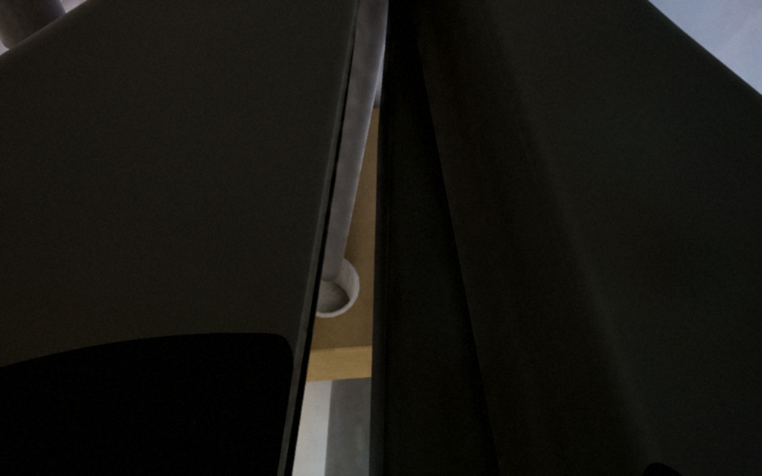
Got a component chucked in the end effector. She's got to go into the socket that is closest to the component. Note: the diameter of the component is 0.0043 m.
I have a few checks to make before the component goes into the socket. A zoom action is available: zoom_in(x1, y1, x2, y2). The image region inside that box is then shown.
zoom_in(200, 180, 400, 380)
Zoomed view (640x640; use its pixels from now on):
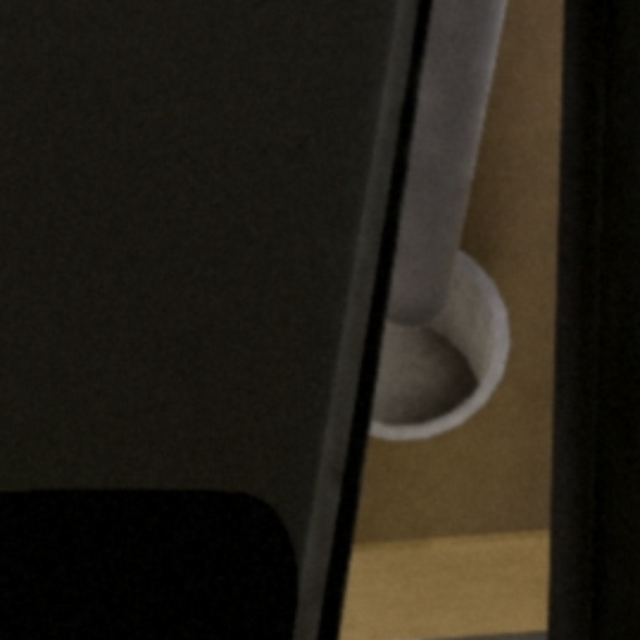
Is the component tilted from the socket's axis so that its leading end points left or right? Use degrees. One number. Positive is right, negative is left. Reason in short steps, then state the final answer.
Leading end at [408, 286]
20 mm back along its center line: [433, 123]
If it were straight, that would be at [424, 132]
The difference has a component of 7.6 px right
At about 22.36 px/mm, that's 7.6 / 22.36 = 0.3 mm
Its tail end leans asin(0.3 / 20) = 1° that way, so its leading end points left
Final answer: -1
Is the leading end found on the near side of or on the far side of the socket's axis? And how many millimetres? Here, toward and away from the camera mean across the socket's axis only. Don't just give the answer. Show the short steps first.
Leading end at [408, 286], socket at [400, 334]
Gap along the axis ≈ 0.9 mm
Pushed straight in, it lands at [407, 292]
Its miss has a component of 42.4 px to the far side
Scale that way ≈ 18.18 px/mm
Offset = 42.4 / 18.18 = 2.3 mm
Final answer: far side, 2.3 mm
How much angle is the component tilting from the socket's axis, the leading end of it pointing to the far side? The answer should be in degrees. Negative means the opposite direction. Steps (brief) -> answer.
If it were straight, the component would be seen about 20° from end-on
It's seen about 22° from end-on
Its tail end leans 22 - 20 = 2° to the far side, so its leading end points to the near side
Final answer: -2
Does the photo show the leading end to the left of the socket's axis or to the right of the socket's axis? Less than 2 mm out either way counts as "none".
none
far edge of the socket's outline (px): [409, 245]
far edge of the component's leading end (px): [412, 247]
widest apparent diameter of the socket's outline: 191 px
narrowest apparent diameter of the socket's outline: 178 px
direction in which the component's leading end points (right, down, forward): [-0.11, 0.40, 0.91]
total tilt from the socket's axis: 2°
